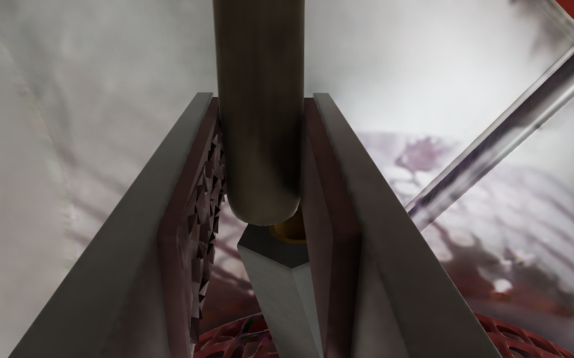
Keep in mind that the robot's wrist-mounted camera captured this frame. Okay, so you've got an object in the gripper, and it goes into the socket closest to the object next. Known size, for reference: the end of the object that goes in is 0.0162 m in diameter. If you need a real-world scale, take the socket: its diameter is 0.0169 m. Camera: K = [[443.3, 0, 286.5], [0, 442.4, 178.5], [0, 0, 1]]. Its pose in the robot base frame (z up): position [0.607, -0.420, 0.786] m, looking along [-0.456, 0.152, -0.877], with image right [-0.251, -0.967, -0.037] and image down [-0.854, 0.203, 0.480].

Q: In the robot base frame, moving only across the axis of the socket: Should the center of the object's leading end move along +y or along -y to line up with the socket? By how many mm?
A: 8.9 mm -y
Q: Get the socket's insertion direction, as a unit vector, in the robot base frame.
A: [-1.00, 0.00, 0.00]
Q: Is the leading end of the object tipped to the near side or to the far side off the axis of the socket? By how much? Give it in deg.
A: 5° to the far side
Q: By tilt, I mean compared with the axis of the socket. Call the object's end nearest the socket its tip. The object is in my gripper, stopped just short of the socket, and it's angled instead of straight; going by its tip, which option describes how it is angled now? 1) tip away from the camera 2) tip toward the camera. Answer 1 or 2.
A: 1
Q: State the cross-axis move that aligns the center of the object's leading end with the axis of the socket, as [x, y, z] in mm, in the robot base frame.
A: [0.0, -8.9, -2.6]
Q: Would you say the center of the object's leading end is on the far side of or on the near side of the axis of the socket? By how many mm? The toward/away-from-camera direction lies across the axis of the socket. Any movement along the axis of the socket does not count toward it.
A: 0.8 mm to the near side
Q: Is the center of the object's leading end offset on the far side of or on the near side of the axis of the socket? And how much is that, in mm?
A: 0.8 mm to the near side
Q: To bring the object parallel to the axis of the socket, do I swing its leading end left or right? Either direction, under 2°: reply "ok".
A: right
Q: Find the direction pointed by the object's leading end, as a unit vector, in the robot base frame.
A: [-0.97, 0.26, -0.03]
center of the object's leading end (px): [264, 209]
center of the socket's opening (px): [309, 216]
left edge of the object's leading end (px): [230, 212]
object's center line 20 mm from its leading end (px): [262, 126]
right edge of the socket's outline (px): [345, 205]
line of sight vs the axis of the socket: 57°
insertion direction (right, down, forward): [0.25, 0.85, 0.46]
